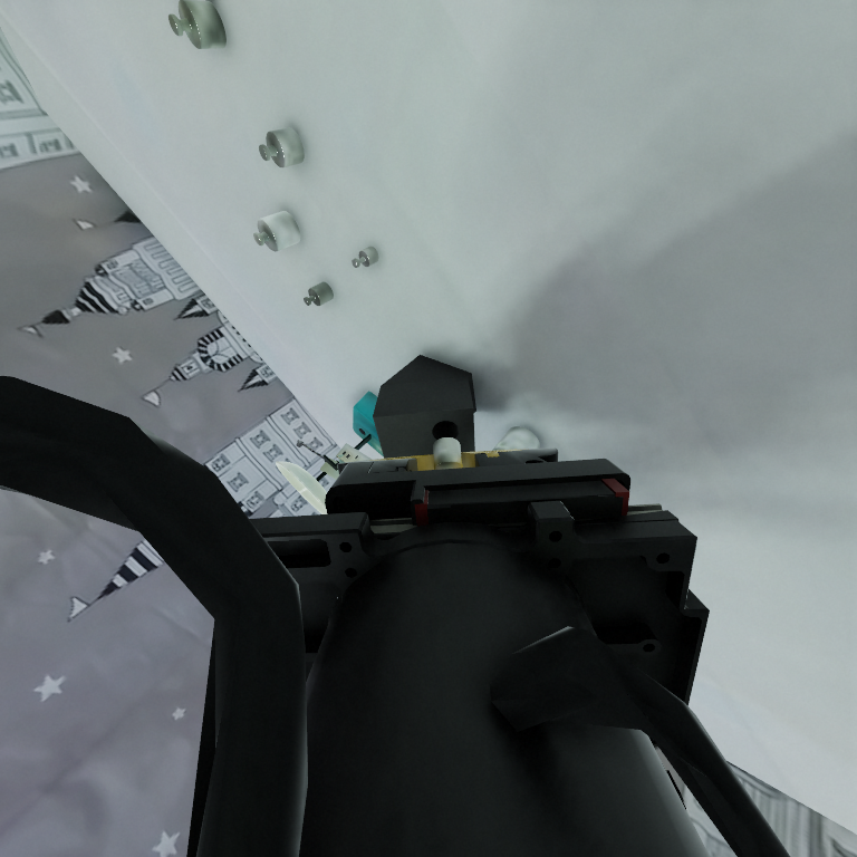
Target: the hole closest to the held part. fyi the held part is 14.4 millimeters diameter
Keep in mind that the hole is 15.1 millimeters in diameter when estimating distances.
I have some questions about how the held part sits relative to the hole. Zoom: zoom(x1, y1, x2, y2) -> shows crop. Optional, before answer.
zoom(390, 370, 510, 490)
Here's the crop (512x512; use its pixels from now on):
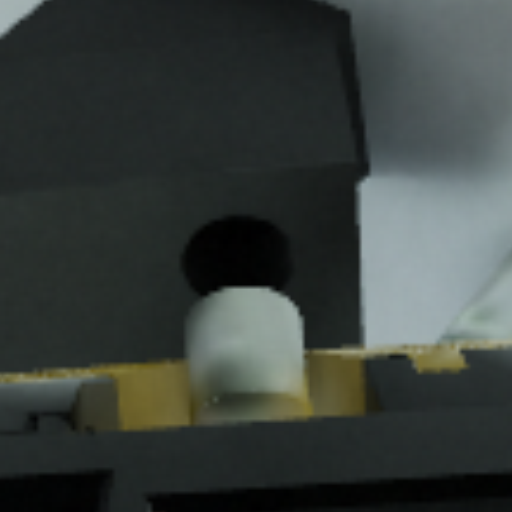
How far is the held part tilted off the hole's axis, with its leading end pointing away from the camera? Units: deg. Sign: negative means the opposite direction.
-14.2
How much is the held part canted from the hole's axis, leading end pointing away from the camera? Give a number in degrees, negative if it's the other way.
-14.2
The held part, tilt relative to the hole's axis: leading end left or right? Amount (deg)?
left, 1.2°
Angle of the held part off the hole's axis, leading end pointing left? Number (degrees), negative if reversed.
+1.2
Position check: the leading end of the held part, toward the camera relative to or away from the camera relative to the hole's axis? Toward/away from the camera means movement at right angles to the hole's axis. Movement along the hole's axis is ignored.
toward
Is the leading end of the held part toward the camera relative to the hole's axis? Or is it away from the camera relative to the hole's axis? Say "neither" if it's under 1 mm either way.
toward
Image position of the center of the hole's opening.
(238, 262)
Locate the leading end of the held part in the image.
(241, 319)
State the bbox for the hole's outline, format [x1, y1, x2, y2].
[181, 216, 295, 306]
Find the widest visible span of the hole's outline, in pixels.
114 px
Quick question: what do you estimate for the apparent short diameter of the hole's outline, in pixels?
90 px
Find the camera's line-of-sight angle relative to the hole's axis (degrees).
37.8°
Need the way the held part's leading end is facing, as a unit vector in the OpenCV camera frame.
[-0.03, -0.78, 0.63]
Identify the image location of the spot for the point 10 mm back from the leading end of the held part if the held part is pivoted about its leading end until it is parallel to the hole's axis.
(245, 374)
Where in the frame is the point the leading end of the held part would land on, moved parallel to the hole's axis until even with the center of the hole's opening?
(238, 253)
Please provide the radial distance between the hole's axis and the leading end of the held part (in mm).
1.6 mm
